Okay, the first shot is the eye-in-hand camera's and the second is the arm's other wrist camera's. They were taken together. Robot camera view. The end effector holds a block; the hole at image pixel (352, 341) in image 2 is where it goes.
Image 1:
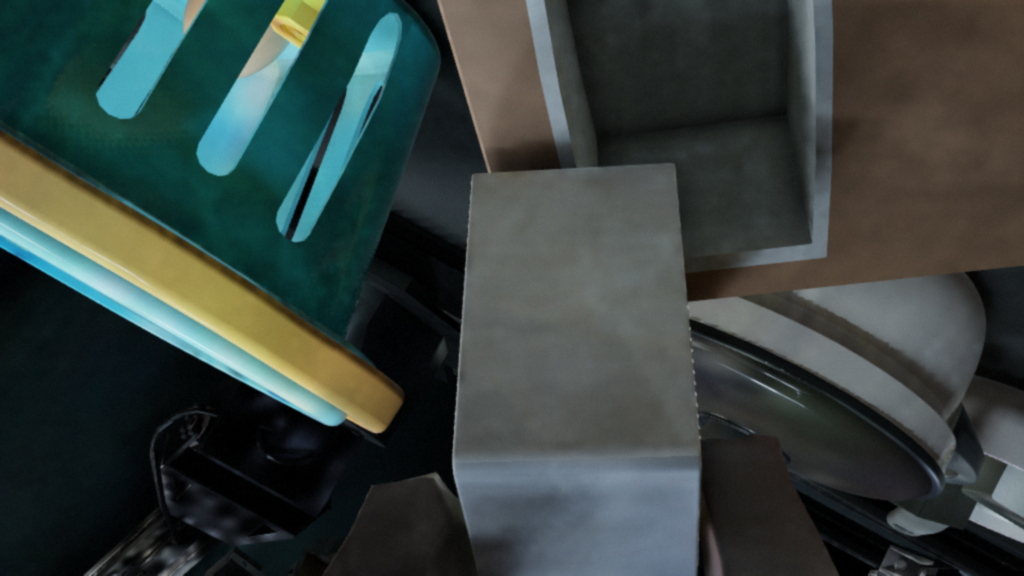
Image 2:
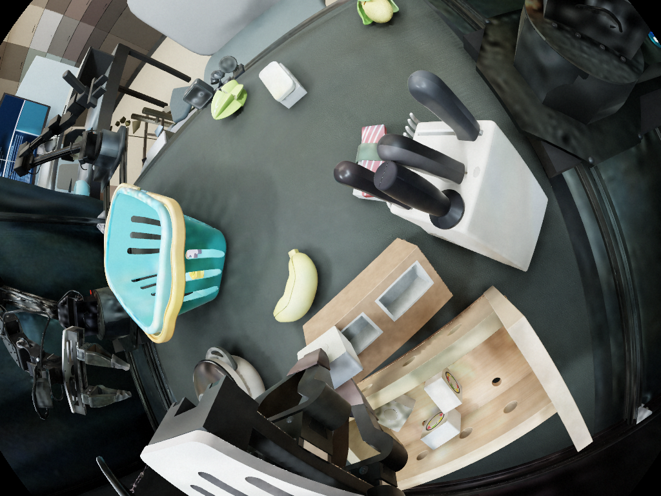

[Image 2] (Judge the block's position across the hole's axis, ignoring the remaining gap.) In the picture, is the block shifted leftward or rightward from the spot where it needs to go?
It's shifted leftward.
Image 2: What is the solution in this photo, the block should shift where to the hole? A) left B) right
B
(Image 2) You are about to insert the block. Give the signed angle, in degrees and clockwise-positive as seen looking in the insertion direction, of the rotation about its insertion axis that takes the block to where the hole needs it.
-5°
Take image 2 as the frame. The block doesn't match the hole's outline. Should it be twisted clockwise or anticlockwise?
anticlockwise
